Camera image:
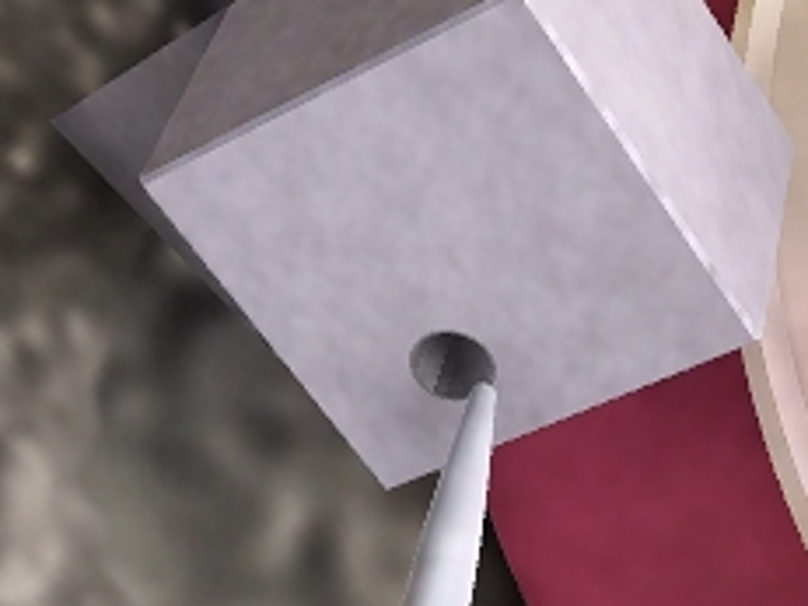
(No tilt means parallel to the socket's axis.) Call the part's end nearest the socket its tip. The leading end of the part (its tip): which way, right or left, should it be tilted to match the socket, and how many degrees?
Right, 3°

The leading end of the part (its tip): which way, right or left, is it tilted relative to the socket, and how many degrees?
Left, 3°

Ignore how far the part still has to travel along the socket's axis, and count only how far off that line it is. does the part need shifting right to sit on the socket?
no

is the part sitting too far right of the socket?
yes

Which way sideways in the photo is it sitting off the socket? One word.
right
